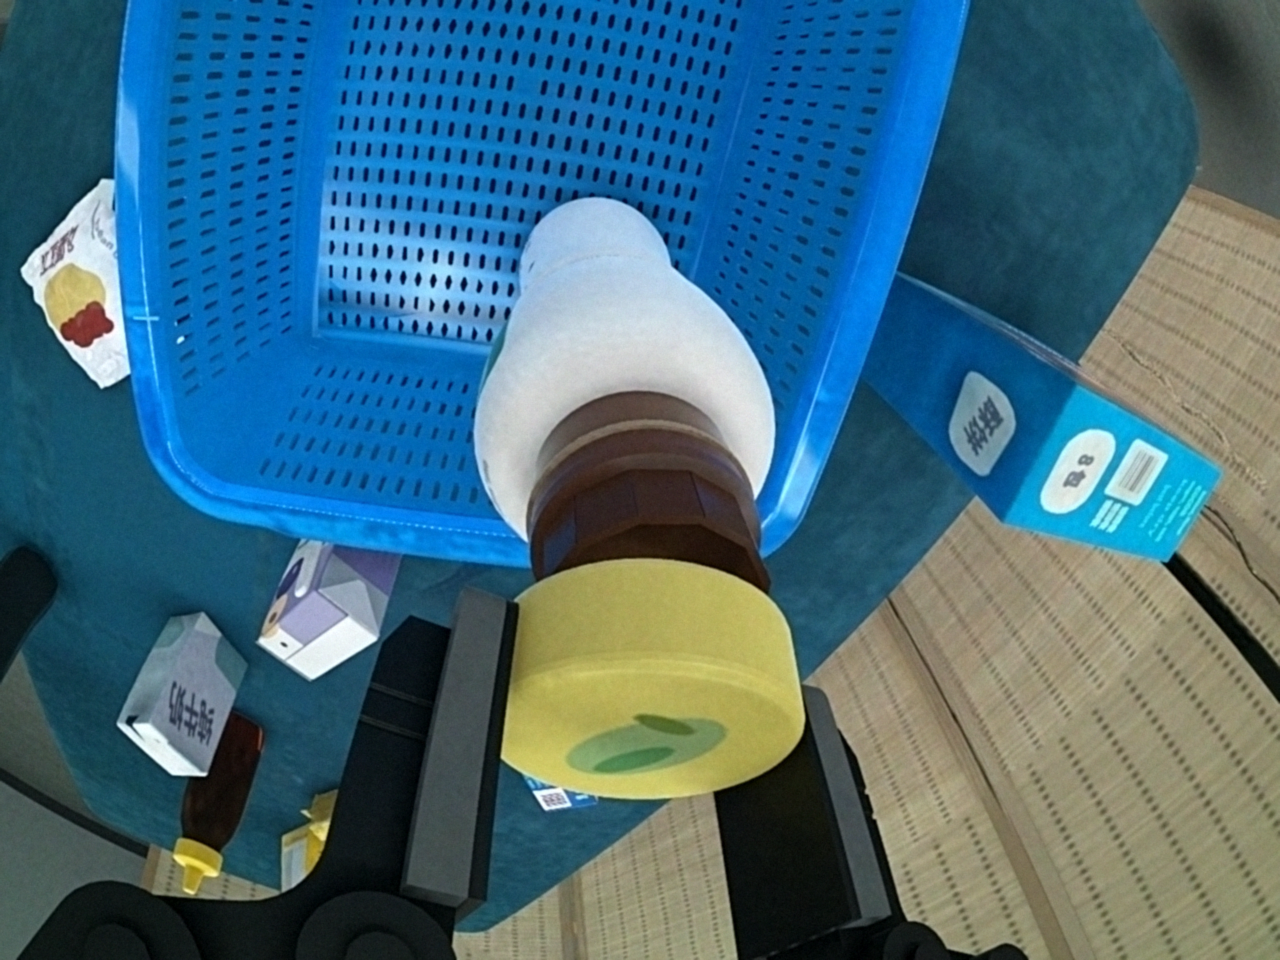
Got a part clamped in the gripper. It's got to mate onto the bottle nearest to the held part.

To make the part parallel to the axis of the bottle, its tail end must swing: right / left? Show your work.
Leading end at (642, 651)
10 mm back along its center line: (642, 715)
If it were straight, that would be at (651, 709)
The difference has a component of 10.2 px left
At about 7.92 px/mm, that's 10.2 / 7.92 = 1.3 mm
Its tail end leans asin(1.3 / 10) = 7° that way, so its leading end points right
Answer: Right

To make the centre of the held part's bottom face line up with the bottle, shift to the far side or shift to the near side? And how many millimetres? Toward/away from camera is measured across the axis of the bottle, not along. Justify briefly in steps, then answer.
Leading end at (642, 651), bottle at (657, 607)
Gap along the axis ≈ 8.3 mm
Pushed straight on, it lands at (636, 608)
Its miss has a component of 2.4 px to the near side
Scale that way ≈ 4.71 px/mm
Offset = 2.4 / 4.71 = 0.5 mm
Answer: 0.5 mm to the far side

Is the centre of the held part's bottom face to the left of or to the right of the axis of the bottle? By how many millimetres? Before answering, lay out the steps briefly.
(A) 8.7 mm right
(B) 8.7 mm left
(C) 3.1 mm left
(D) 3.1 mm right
Leading end at (642, 651), bottle at (657, 607)
Gap along the axis ≈ 8.3 mm
Pushed straight on, it lands at (636, 608)
Its miss has a component of 21.4 px left
Scale that way ≈ 6.8 px/mm
Offset = 21.4 / 6.8 = 3.1 mm
Answer: C

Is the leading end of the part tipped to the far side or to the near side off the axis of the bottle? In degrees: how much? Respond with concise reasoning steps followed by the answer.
If it were straight, the part would be seen about 50° from end-on
It's seen about 57° from end-on
Its tail end leans 57 - 50 = 7° to the far side, so its leading end points to the near side
Answer: 7 degrees to the near side
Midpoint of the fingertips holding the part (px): (630, 713)
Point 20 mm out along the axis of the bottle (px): (679, 718)
